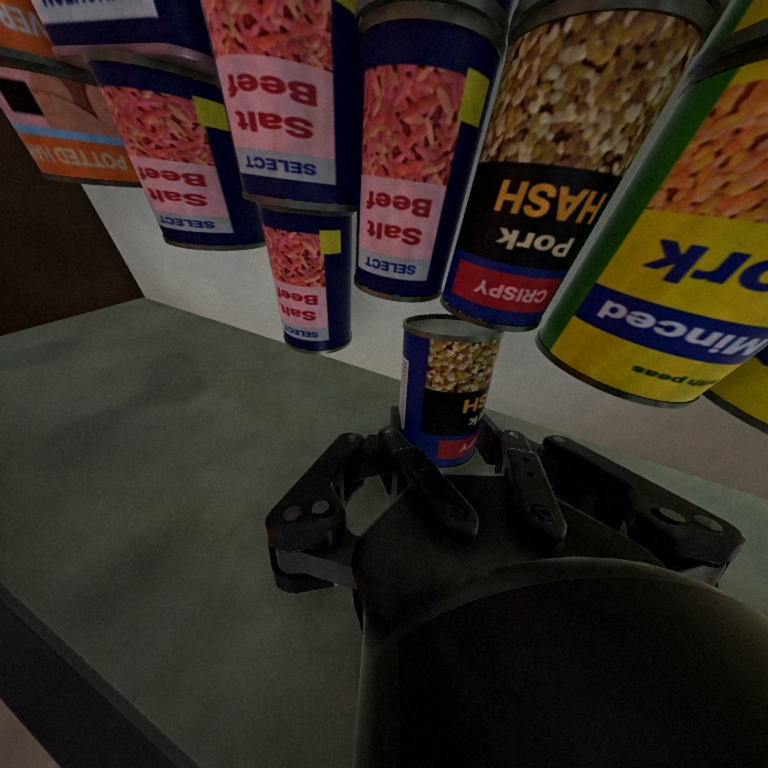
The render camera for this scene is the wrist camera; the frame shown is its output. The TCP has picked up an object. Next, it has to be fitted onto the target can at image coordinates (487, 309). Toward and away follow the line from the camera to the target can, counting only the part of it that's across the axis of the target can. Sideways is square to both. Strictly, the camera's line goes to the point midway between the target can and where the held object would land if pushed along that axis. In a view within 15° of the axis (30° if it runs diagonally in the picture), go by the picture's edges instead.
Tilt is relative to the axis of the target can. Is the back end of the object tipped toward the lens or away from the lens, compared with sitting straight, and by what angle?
Toward the lens, 10.8°
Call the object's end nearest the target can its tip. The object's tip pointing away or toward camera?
away
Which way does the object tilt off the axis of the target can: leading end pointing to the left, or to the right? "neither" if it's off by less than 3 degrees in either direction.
left
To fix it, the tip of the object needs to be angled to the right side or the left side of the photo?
It needs to be angled to the right side.
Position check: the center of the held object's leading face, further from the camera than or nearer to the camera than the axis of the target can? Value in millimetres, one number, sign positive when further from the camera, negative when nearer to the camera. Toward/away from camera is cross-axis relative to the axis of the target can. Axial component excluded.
-14.7
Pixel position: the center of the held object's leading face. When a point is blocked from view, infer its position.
[452, 322]
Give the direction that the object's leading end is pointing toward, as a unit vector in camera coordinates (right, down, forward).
[0.02, -0.89, -0.45]
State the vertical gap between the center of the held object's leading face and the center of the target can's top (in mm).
6.5 mm
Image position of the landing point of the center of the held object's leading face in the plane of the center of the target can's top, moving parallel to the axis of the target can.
[455, 311]
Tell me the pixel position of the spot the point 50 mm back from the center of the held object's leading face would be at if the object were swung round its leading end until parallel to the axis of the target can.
[431, 391]
